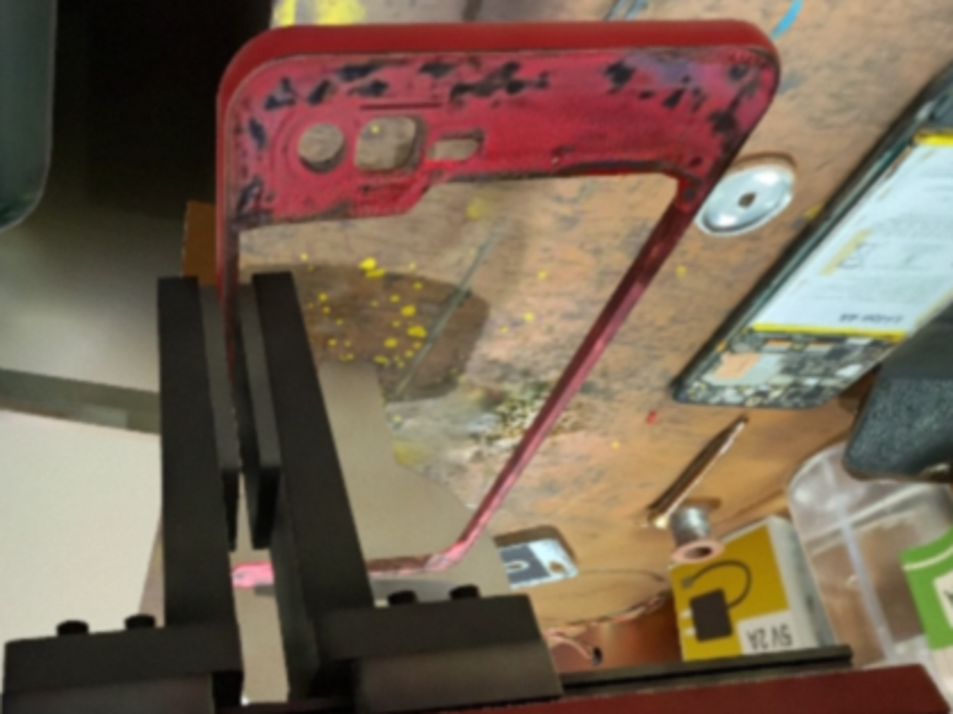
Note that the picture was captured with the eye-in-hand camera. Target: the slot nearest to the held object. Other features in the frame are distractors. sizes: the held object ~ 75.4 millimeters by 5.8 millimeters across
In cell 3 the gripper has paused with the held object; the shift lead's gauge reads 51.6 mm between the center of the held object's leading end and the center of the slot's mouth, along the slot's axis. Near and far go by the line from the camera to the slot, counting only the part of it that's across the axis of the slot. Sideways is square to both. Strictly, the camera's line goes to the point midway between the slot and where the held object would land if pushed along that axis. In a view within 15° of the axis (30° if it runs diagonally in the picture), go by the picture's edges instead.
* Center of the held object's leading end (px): (337,573)
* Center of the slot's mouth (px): (356,588)
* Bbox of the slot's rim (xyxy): [253, 573, 460, 603]
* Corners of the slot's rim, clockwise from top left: (254,573), (457,581), (460,603), (253,595)
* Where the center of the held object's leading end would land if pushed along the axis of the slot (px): (318,627)
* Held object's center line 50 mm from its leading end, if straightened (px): (365,494)
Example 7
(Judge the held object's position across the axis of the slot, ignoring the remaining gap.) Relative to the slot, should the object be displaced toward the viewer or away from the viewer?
Away from the viewer
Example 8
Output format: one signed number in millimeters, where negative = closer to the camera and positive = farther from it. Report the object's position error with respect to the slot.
-20.4
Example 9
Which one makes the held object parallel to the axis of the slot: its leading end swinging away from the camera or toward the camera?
Away
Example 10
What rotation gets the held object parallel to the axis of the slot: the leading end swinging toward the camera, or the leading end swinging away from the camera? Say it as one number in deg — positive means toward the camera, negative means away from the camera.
-2
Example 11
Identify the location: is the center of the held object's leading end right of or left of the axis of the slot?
Left
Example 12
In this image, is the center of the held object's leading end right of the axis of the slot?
No
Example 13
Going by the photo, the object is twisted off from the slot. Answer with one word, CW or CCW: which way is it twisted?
CCW
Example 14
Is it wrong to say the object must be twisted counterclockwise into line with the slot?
Yes
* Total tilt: 2°
